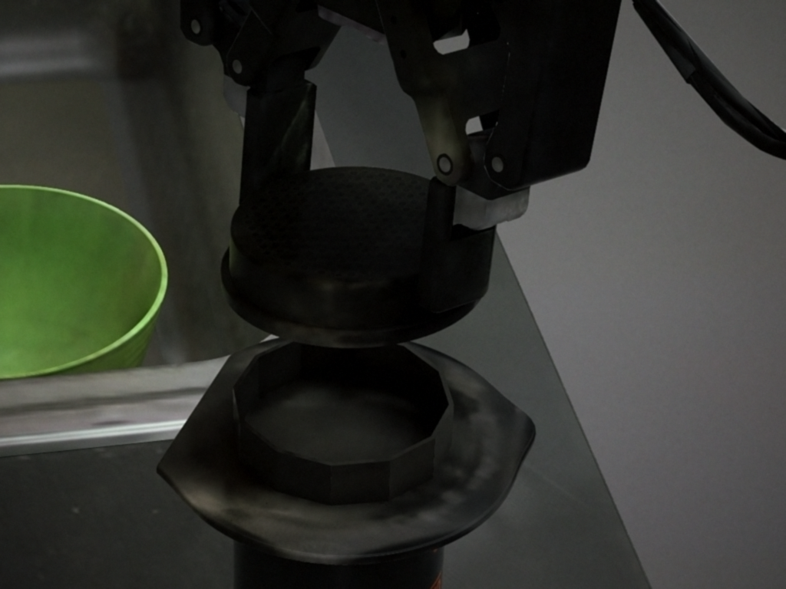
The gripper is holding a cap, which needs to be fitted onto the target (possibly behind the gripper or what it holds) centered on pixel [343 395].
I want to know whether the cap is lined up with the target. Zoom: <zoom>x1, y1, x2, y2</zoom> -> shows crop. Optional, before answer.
<zoom>90, 150, 510, 570</zoom>
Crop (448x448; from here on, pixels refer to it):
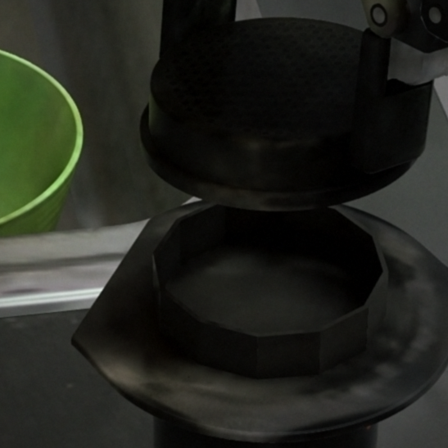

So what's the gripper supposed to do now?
Swing the cap's tail end 2 deg to the right and 4 deg toward the viewer, pivoting on its lower end. Shift the cap 2 mm to the left and 3 mm toward the viewer. Then slide it straight on.
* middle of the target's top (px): x=270, y=262
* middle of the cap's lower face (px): x=282, y=137
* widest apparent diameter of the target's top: 235 px
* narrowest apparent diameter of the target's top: 142 px
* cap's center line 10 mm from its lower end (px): x=281, y=104
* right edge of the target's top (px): x=388, y=265
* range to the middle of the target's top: 71.2 cm
